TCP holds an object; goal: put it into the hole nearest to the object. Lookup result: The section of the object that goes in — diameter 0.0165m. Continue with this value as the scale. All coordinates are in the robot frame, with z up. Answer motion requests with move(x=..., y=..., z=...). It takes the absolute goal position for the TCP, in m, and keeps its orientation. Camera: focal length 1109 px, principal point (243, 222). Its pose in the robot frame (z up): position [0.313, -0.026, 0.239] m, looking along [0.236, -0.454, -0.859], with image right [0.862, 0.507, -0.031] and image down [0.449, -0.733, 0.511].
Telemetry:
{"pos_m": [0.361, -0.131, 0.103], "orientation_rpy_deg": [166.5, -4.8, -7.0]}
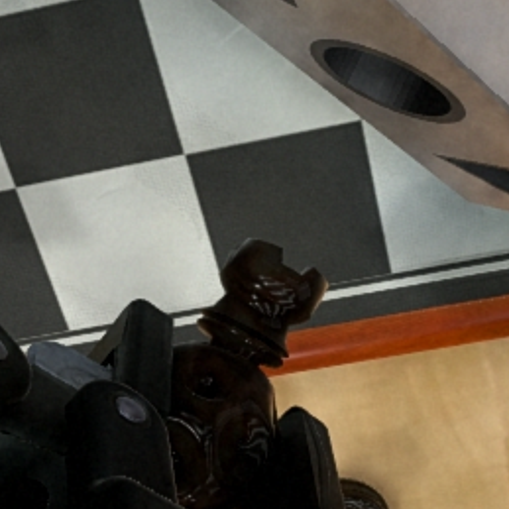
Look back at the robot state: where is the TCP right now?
[0.361, -0.131, 0.103]
